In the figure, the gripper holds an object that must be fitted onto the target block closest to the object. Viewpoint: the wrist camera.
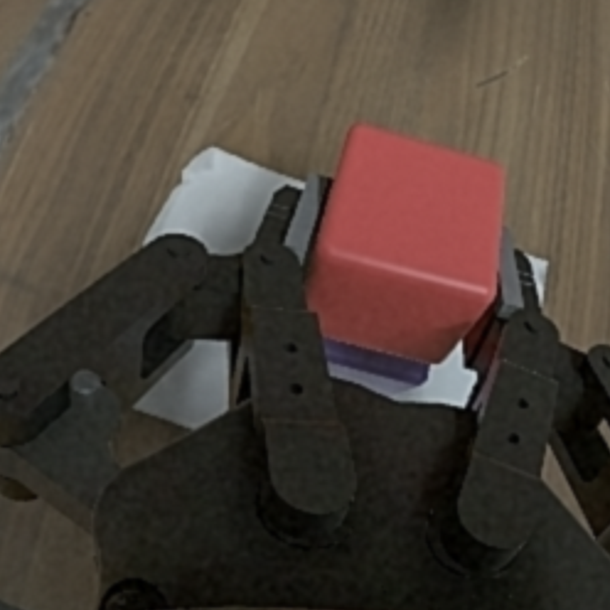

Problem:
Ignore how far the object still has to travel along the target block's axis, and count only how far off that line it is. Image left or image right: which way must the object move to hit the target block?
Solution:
Image right
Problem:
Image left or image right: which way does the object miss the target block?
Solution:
Image left
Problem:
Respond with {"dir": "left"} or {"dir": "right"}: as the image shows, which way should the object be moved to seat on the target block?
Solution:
{"dir": "right"}
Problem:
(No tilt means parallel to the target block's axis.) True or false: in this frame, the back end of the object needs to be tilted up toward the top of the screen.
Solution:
False
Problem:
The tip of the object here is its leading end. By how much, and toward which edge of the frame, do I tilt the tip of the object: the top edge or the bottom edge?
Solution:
12° toward the top edge
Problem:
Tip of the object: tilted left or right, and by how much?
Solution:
Right by 2°
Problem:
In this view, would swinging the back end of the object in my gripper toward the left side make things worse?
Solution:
Yes
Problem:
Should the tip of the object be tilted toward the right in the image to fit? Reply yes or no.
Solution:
no
